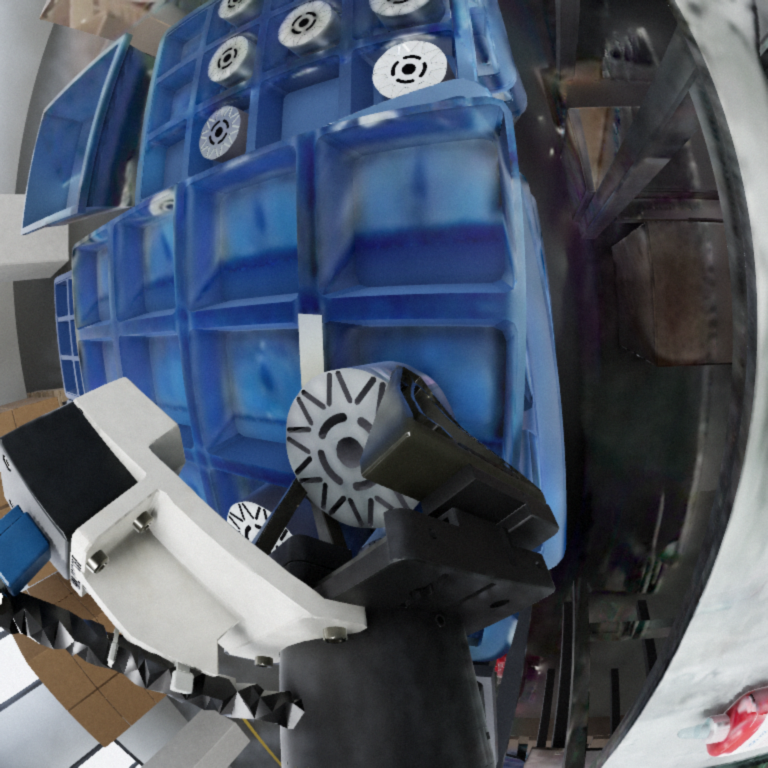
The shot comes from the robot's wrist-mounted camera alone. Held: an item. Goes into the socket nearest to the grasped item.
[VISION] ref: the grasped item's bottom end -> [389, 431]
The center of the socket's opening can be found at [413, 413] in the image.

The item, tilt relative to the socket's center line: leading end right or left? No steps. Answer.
right

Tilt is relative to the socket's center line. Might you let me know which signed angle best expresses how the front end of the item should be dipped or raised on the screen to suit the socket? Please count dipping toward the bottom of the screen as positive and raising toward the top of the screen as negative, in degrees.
-5°

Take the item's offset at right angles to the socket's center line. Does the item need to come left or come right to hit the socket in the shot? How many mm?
Right, 10.5 mm

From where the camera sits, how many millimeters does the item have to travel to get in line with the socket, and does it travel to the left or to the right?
10.5 mm, to the right

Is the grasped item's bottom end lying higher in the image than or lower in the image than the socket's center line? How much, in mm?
9.1 mm lower

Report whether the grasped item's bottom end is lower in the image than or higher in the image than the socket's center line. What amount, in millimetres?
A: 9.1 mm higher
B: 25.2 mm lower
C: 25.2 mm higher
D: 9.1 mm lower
D

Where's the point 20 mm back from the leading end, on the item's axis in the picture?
[371, 440]

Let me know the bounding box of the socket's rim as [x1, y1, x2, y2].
[320, 318, 518, 506]

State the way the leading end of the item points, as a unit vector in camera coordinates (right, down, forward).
[0.45, -0.13, 0.89]

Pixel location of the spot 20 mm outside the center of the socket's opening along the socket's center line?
[400, 424]

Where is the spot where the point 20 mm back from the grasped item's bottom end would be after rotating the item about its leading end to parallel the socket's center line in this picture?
[374, 444]

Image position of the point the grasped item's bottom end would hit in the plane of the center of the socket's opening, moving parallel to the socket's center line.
[394, 426]

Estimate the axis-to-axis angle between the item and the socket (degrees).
6
